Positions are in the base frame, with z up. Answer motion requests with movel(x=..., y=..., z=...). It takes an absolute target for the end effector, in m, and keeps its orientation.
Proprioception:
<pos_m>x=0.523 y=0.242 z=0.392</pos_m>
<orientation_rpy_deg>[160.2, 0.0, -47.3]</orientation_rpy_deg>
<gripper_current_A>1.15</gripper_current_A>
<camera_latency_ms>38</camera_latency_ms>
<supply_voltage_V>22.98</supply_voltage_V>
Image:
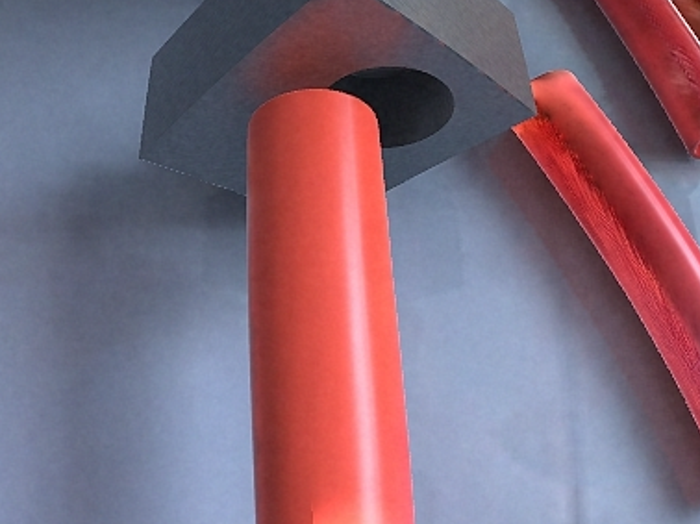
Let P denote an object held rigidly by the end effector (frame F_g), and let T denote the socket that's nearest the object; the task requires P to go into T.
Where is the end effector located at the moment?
x=0.523 y=0.242 z=0.392

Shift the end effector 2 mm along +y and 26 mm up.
movel(x=0.523, y=0.244, z=0.418)
